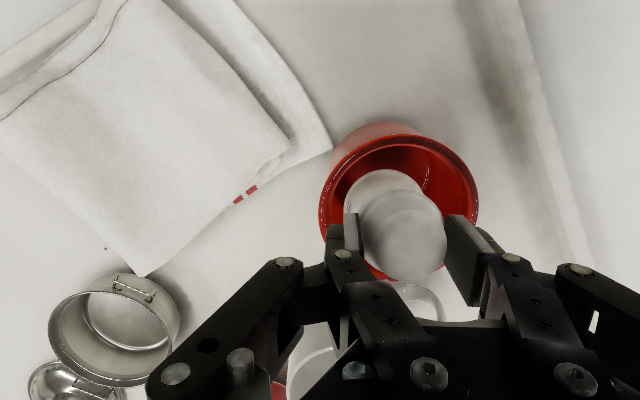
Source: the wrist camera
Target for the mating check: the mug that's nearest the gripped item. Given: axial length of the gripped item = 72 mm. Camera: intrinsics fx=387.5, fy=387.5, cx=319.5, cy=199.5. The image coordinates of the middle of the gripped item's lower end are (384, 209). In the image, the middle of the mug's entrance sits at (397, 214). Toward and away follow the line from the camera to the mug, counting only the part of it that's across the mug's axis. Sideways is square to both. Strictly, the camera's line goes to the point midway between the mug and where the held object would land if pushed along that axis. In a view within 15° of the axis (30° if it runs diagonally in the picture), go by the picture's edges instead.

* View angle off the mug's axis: 26 degrees
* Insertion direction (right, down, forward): [0.01, -0.37, 0.93]
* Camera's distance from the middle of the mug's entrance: 22.7 cm
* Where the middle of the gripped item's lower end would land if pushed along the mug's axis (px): (383, 206)
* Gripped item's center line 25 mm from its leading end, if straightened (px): (391, 229)

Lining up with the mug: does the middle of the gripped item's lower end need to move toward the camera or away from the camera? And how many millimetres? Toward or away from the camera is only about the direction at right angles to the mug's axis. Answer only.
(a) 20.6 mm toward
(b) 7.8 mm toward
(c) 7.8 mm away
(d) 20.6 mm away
c

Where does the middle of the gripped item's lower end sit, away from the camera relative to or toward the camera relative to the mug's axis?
Toward

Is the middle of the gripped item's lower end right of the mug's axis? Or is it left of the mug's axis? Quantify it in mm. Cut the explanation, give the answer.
Left, 5.7 mm

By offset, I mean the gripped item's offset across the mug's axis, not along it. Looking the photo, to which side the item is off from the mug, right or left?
Left

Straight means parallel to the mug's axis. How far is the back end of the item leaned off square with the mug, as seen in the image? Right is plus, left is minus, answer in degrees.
4°

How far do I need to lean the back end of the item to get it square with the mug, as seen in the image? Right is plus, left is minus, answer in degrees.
-4°

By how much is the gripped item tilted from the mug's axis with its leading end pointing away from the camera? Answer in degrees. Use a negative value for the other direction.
+11
